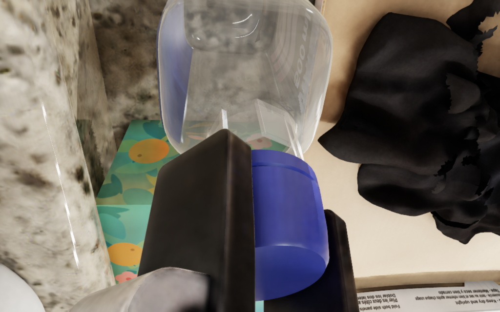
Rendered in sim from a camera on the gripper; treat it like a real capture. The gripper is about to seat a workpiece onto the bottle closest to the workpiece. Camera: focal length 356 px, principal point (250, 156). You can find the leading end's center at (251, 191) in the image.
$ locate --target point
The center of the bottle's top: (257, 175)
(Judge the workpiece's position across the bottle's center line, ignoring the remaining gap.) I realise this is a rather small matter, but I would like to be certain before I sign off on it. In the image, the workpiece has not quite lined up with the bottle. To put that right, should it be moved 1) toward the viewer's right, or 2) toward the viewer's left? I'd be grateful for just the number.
1
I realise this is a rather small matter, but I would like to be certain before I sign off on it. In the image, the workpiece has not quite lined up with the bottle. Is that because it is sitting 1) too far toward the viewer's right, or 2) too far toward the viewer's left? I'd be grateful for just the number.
2
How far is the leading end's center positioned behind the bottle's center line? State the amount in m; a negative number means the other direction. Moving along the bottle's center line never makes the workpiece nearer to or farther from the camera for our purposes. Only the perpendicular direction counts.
0.000
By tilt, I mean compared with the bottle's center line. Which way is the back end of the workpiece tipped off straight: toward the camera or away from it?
The back end is tipped away from the camera.
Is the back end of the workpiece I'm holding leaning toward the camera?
No.
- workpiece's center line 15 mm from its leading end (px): (259, 247)
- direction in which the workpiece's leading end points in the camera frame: [-0.12, -0.73, 0.68]
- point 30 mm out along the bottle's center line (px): (276, 276)
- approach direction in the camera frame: [-0.10, -0.58, 0.81]
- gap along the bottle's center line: 0.005 m
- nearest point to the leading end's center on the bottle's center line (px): (260, 188)
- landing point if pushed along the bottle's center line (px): (249, 177)
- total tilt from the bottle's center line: 11.3 degrees
